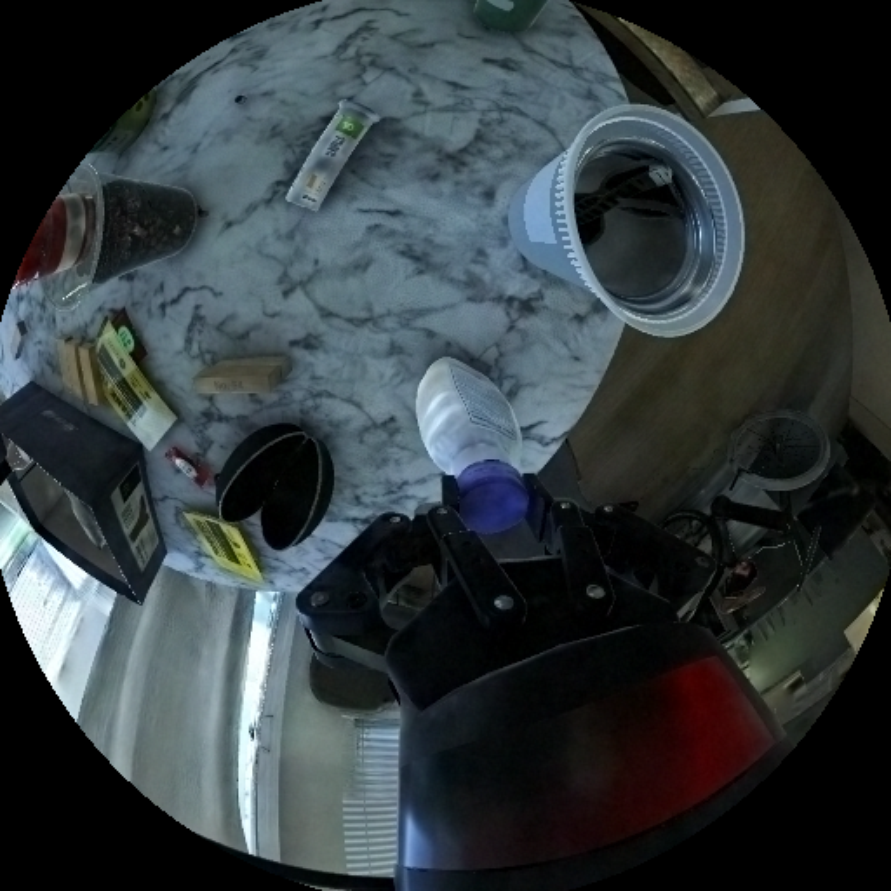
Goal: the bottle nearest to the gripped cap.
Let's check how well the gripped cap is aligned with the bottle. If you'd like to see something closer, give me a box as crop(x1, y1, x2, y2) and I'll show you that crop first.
crop(410, 400, 590, 580)
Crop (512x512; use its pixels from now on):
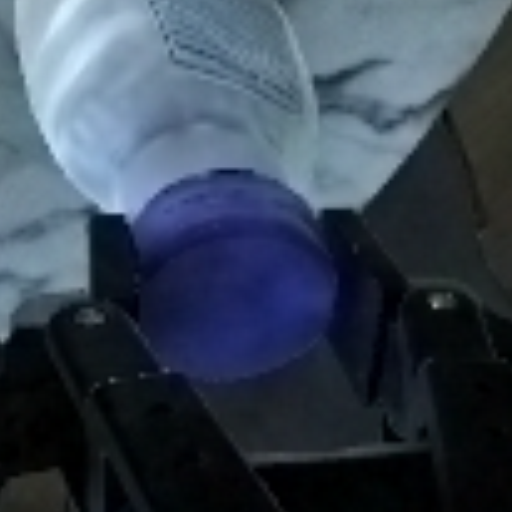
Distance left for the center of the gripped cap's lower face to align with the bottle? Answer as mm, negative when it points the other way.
0.0
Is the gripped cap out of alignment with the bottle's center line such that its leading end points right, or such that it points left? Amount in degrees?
right, 3 degrees
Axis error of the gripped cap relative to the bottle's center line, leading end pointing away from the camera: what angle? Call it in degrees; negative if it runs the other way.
2
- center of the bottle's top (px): x=217, y=241
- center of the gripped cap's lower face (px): x=221, y=256
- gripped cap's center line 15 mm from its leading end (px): x=233, y=313
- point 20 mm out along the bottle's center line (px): x=238, y=316
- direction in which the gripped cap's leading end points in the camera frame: [-0.04, -0.56, 0.83]
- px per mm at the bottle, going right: 5.2
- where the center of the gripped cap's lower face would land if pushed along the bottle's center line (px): x=217, y=241
